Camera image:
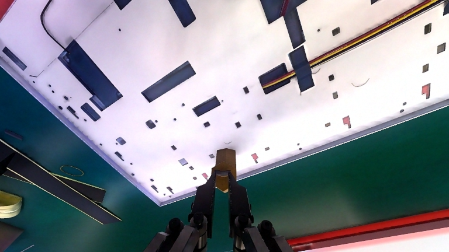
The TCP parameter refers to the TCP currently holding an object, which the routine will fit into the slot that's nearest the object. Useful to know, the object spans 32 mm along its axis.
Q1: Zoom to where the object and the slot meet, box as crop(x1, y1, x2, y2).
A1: crop(170, 120, 270, 220)
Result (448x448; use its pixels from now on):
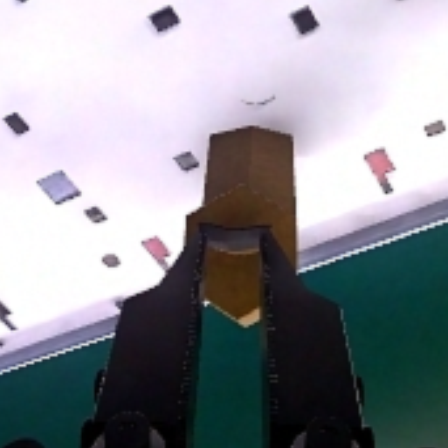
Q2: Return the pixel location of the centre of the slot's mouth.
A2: [239, 249]
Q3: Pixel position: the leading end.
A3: [232, 248]
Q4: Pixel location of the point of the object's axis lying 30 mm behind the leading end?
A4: [235, 228]
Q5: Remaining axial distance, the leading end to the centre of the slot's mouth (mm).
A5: Can't tell exactly when looking along the axis: roughly 0 to 12 mm. A side view would help.
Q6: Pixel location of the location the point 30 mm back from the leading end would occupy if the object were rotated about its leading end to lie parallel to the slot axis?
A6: [220, 225]
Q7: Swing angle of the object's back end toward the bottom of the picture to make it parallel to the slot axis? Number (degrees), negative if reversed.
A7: -1
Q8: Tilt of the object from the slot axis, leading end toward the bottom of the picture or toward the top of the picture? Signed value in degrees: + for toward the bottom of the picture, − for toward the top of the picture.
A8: -1
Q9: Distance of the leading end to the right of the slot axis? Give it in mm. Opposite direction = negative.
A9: -2
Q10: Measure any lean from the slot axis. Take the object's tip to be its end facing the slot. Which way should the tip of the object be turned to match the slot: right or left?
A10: Right
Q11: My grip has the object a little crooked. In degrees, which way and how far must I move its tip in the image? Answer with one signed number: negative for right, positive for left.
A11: -6°
